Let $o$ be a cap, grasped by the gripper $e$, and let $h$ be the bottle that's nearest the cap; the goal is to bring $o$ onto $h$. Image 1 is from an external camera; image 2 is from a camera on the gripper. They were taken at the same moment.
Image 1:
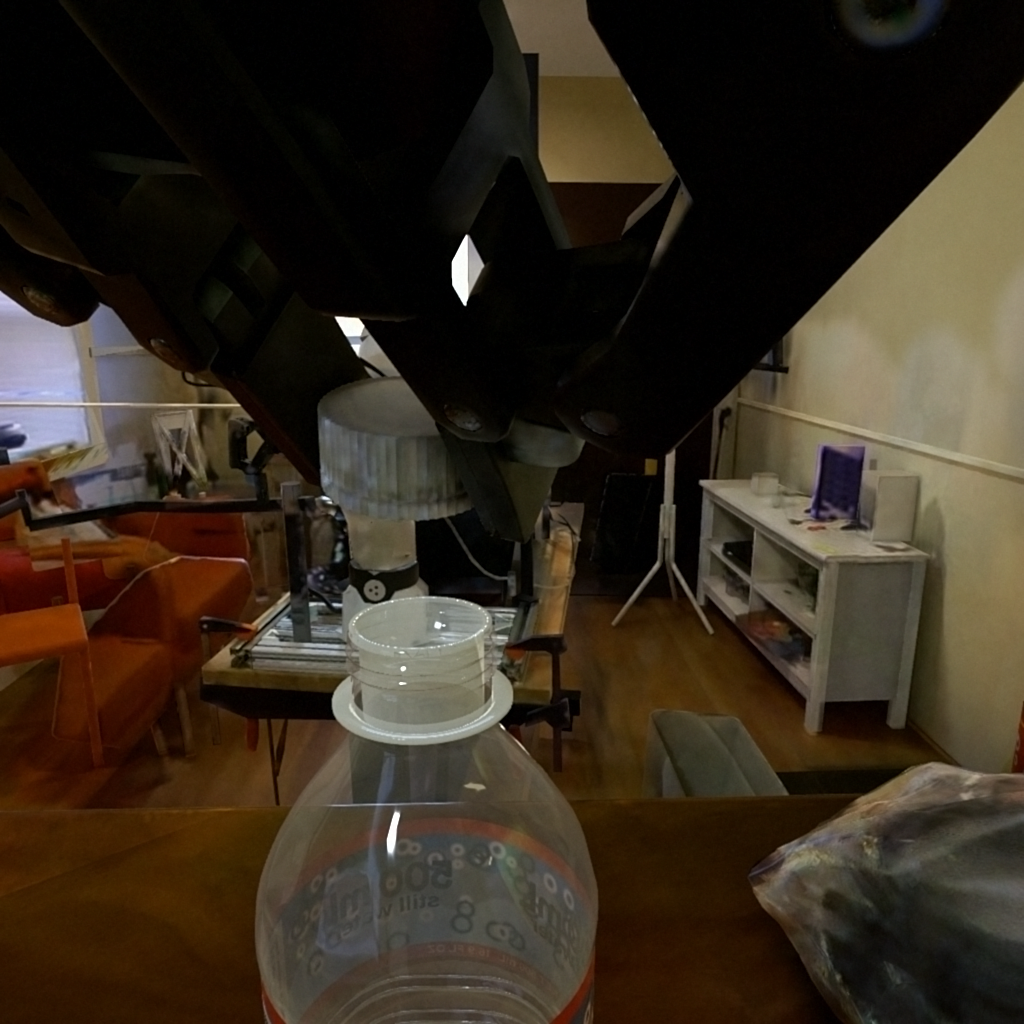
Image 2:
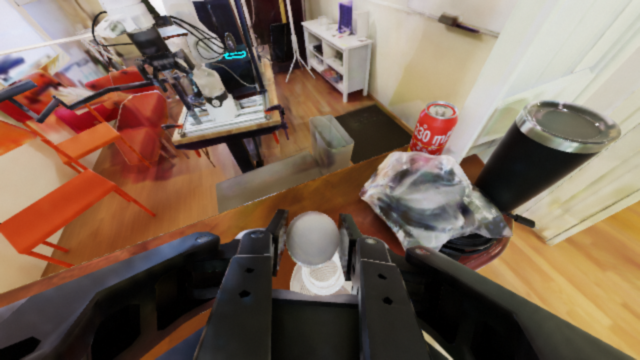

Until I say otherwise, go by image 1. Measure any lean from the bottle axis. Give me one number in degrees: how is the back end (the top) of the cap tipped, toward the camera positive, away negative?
+15°
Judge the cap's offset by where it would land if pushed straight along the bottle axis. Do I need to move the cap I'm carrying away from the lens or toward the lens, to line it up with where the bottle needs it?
I need to move it toward the lens.
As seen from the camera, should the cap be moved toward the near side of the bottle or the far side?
near
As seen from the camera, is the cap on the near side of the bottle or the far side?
far
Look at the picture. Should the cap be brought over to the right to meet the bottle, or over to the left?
right
